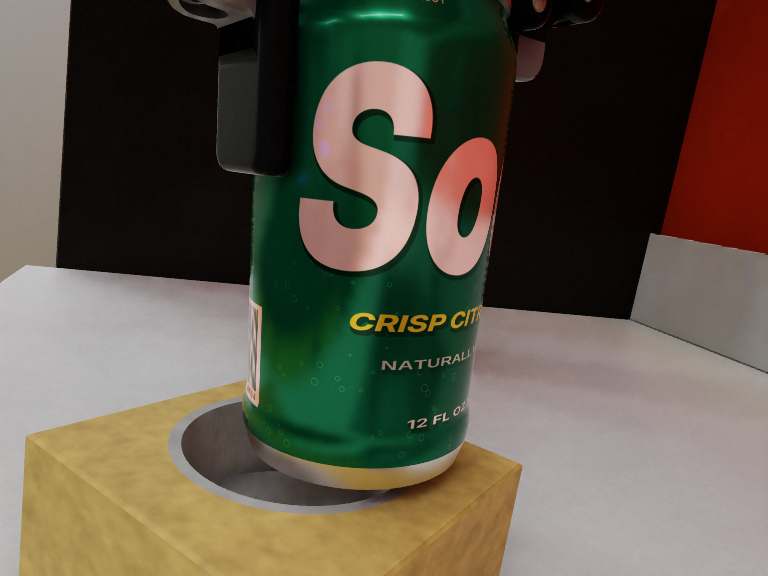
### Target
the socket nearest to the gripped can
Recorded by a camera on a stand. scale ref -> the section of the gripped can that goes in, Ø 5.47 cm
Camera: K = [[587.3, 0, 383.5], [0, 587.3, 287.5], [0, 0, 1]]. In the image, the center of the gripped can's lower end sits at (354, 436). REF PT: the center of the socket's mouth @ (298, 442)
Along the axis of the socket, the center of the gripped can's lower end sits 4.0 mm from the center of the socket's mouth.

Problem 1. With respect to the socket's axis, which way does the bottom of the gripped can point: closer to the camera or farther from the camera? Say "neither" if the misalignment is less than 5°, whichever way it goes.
neither
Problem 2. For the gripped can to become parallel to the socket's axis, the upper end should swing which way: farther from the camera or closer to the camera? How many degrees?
0°
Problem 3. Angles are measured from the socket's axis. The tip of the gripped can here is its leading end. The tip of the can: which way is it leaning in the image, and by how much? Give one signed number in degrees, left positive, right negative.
-4°
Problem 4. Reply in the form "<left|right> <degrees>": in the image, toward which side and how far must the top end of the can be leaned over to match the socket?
right 4
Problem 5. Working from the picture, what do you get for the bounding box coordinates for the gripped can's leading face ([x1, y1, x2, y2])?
[247, 396, 458, 492]
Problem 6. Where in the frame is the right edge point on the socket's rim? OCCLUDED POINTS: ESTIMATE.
(409, 457)
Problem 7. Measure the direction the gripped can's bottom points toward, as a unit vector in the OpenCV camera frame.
[-0.09, 0.98, 0.19]
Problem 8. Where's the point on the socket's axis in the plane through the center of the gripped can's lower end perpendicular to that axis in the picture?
(301, 427)
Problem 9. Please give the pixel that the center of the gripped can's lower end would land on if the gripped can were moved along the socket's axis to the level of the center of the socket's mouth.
(352, 451)
